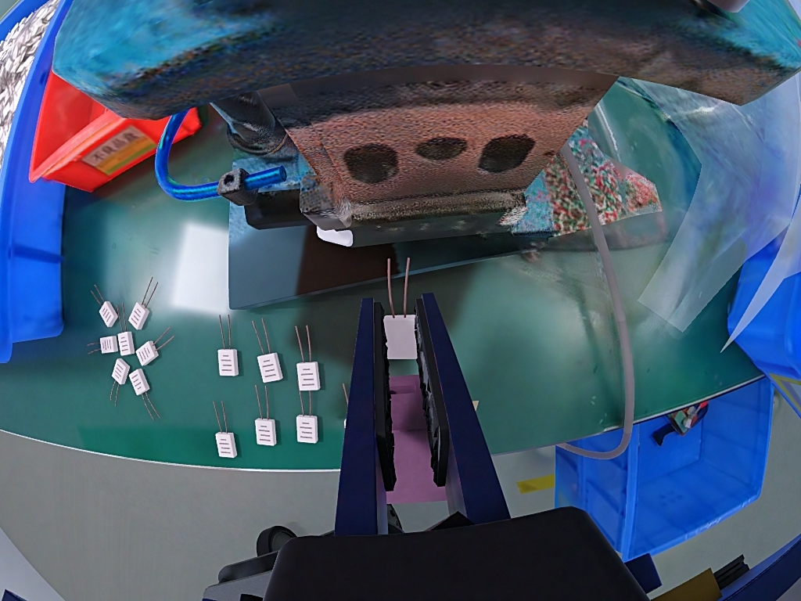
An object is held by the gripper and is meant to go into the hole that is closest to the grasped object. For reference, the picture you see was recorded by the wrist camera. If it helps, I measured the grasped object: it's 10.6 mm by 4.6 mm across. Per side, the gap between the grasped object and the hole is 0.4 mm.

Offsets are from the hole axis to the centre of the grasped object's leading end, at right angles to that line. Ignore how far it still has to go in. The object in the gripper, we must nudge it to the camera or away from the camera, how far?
Away from the camera, 5 mm.

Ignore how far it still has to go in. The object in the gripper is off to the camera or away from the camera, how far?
To the camera, 5 mm.

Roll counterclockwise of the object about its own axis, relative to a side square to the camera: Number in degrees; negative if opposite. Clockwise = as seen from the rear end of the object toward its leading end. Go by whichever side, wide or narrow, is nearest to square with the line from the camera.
-9

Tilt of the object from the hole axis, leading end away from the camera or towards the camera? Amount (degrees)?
Away, 1 degree

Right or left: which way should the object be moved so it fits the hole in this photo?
left

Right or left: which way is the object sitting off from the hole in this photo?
right

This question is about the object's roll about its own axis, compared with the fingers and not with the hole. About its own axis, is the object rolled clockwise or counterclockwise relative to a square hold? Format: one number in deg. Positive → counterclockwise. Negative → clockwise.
-10

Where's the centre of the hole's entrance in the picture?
[401, 389]

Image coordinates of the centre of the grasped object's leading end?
[402, 356]

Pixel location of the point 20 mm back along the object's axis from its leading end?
[398, 301]

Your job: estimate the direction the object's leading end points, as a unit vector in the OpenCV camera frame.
[0.07, 0.93, 0.35]

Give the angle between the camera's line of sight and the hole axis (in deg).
57 degrees

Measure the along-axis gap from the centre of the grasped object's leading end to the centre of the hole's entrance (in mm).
17 mm

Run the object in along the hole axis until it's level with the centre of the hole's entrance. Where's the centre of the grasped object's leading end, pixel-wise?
[406, 396]

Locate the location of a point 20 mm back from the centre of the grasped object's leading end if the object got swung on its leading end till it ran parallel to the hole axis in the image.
[397, 301]
